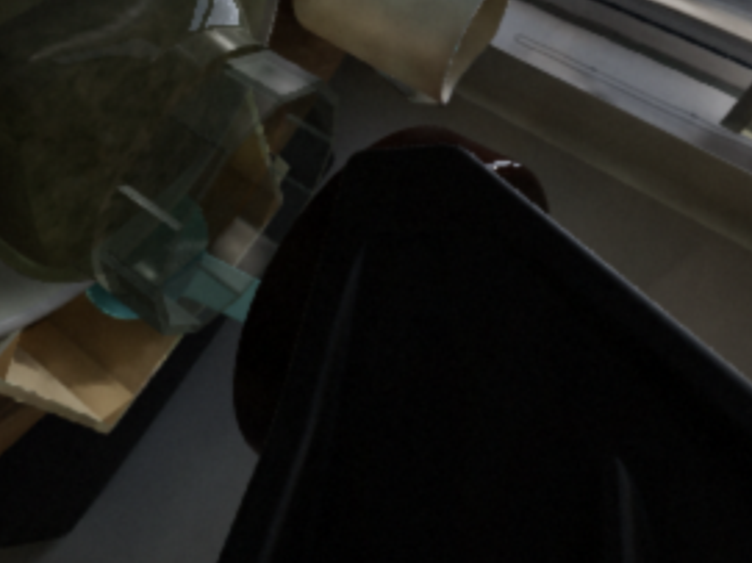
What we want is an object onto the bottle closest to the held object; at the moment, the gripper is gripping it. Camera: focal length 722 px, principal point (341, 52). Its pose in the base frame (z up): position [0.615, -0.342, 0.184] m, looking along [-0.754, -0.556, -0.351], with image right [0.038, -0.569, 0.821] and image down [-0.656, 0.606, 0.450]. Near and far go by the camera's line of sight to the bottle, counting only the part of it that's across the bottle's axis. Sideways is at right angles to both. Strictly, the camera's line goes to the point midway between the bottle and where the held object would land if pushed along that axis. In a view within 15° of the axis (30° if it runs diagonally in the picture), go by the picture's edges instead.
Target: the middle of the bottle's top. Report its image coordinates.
(258, 208)
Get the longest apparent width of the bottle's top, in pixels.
298
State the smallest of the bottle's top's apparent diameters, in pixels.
99
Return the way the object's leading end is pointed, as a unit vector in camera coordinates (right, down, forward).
[-0.71, -0.29, 0.64]
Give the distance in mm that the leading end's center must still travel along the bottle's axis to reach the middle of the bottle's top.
19.1 mm
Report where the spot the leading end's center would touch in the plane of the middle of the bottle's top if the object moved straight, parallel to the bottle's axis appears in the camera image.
(255, 211)
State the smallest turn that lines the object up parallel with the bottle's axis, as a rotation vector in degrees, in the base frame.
[8, -19, 0]
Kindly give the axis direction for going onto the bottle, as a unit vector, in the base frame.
[0.00, 0.00, -1.00]
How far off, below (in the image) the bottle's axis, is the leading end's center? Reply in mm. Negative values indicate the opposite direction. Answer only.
0.6
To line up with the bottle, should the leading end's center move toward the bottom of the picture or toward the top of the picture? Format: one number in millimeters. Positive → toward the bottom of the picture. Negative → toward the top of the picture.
-0.6
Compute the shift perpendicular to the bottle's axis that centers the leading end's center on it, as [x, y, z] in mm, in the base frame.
[-0.1, -0.7, 0.0]
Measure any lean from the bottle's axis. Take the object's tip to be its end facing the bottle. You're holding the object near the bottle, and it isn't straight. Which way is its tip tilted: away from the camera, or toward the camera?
away
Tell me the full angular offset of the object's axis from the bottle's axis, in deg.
20
